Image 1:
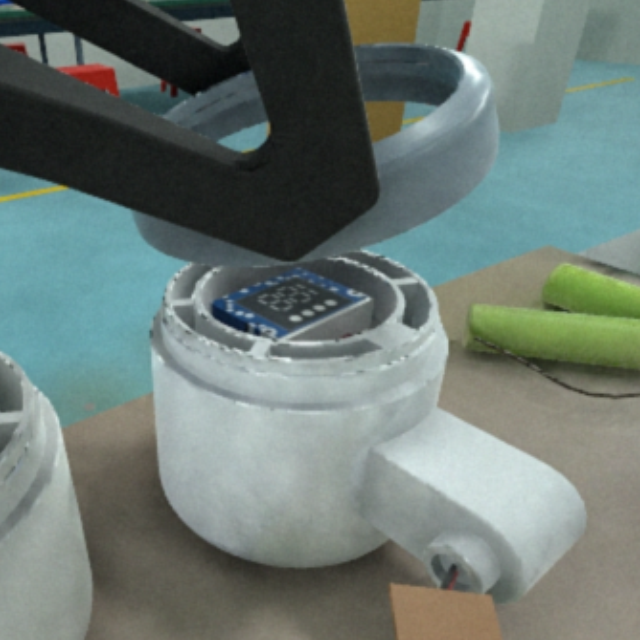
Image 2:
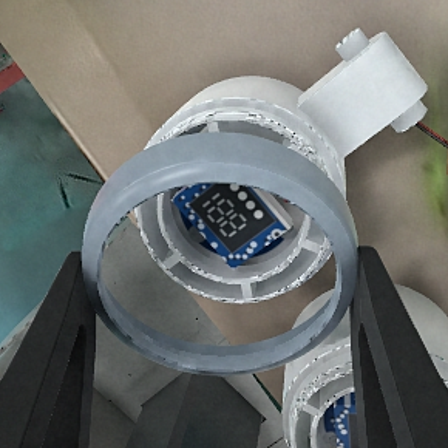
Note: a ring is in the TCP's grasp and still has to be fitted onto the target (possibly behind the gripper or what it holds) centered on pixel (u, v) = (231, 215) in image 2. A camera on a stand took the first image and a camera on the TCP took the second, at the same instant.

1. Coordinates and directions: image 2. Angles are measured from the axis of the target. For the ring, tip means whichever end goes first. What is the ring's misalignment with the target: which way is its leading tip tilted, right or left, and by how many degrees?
Left, 11 degrees
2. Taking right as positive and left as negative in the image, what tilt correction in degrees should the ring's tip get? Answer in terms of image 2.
11°
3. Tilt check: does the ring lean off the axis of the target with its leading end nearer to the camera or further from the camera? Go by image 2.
Nearer
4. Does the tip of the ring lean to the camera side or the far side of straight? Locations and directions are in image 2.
It leans to the camera side, by 10°.
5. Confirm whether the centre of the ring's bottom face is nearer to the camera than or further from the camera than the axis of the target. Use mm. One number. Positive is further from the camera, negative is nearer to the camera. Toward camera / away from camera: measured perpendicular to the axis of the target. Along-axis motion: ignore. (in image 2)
0.5
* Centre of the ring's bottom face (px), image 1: (300, 170)
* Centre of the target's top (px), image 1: (295, 289)
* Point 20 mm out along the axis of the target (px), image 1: (302, 187)
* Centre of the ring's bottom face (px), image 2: (219, 253)
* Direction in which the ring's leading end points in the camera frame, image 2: [0.05, -0.56, 0.83]
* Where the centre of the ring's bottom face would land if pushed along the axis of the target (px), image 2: (233, 217)
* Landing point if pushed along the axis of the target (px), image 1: (292, 290)
